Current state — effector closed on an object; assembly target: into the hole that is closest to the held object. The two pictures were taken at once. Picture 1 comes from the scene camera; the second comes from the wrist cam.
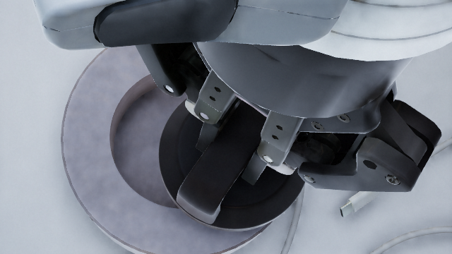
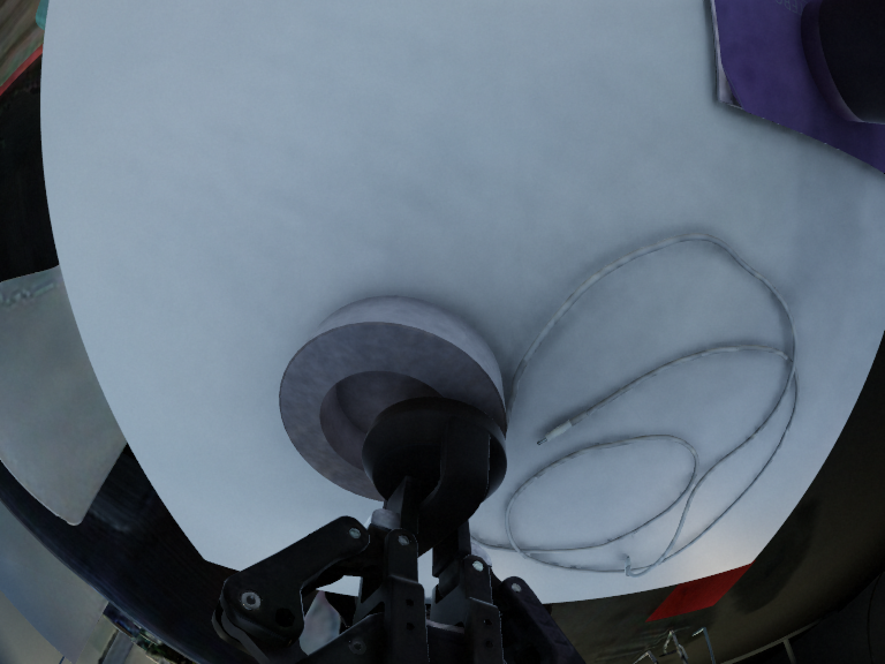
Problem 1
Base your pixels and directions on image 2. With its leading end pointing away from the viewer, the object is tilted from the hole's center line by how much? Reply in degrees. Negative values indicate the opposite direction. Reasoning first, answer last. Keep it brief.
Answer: Leading end at (435, 451)
50 mm back along its center line: (425, 525)
If it were straight, that would be at (426, 524)
The difference has a component of 1.0 px away from the viewer
At about 1.24 px/mm, that's 1.0 / 1.24 = 0.8 mm
Its tail end leans asin(0.8 / 50) = 1° that way, so its leading end points toward the viewer
Answer: -1
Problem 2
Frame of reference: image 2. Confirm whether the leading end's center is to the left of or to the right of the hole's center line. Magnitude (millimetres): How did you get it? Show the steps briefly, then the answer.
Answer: Leading end at (435, 451), hole at (387, 430)
Gap along the axis ≈ 2.9 mm
Pushed straight in, it lands at (435, 447)
Its miss has a component of 50.9 px to the right
Scale that way ≈ 1.83 px/mm
Offset = 50.9 / 1.83 = 27.8 mm
Answer: 27.8 mm right
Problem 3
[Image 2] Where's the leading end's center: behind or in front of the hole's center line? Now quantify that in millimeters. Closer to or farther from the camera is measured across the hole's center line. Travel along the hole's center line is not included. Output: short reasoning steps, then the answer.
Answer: Image 2: leading end at (435, 451), hole at (387, 430)
Image 1: leading end at (233, 158), hole at (184, 135)
Let g be the gap along the axis, d the offset away from image 2's camera, and s the offset to the right in image 2
s ≈ 27.9 mm
In image 2 it looks 4.0 mm out along the axis: 0.67 g + 0.74 d - 0.07 s = 4.0
In image 1 it looks -9.7 mm out along the axis: 0.22 g - 0.96 d - 0.18 s = -9.7
Solving: g = 2.8 mm, d = 5.5 mm
Answer: 5.5 mm behind
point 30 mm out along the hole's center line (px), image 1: (185, 122)
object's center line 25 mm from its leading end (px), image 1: (237, 149)
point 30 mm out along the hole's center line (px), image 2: (376, 469)
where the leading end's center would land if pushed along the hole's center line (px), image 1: (233, 159)
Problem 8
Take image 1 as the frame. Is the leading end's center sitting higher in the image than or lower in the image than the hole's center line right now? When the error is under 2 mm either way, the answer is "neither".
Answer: lower
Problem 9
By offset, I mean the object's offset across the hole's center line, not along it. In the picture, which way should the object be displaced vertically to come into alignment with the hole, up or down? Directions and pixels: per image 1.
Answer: Up
